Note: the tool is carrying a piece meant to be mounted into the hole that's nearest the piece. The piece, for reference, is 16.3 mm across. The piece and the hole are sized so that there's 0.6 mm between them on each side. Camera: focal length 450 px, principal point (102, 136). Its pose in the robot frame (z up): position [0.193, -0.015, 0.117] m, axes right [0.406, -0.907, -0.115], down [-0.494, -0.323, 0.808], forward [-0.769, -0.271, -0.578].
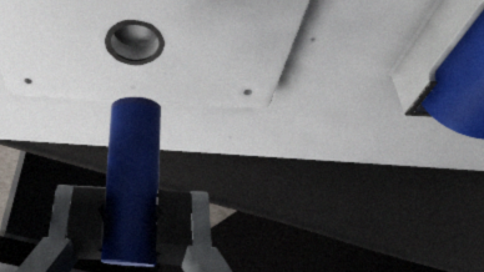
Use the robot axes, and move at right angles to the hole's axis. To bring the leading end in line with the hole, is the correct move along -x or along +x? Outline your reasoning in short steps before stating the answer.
Move right ≈ -2.6 mm, along [0.40, -0.92, 0.00]
Move farther from the camera ≈ 1.3 mm, along [-0.92, -0.40, 0.00]
x: -2.6 × 0.4 + 1.3 × -0.92 = -2.2 mm
Answer: -x
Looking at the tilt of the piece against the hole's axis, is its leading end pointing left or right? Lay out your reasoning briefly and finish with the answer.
Leading end at (135, 106)
30 mm back along its center line: (131, 196)
If it were straight, that would be at (128, 186)
The difference has a component of 4.7 px right
At about 3.38 px/mm, that's 4.7 / 3.38 = 1.4 mm
Its rear end leans asin(1.4 / 30) = 3° that way, so its leading end points left
Answer: left
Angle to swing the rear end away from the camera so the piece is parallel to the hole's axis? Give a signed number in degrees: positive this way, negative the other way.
-17
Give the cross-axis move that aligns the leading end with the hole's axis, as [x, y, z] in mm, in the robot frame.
[-2.2, 1.9, 0.0]
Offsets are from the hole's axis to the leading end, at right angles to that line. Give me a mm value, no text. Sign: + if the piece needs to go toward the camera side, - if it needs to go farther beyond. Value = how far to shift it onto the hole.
-1.3
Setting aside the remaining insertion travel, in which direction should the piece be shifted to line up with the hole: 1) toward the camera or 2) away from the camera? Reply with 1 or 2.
2
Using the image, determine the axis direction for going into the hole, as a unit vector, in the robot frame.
[0.00, 0.00, -1.00]
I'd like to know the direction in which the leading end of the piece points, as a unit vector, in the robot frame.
[0.24, 0.16, -0.96]
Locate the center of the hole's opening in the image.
(134, 43)
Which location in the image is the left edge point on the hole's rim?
(110, 41)
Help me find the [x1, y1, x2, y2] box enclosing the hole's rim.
[110, 25, 158, 61]
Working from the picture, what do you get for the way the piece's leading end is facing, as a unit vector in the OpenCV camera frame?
[0.07, -0.94, 0.32]
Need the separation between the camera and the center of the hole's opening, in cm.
17.0 cm
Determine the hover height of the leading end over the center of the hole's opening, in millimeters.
30.7 mm
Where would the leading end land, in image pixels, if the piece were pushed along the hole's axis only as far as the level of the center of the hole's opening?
(141, 41)
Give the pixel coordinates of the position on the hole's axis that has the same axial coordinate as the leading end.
(127, 108)
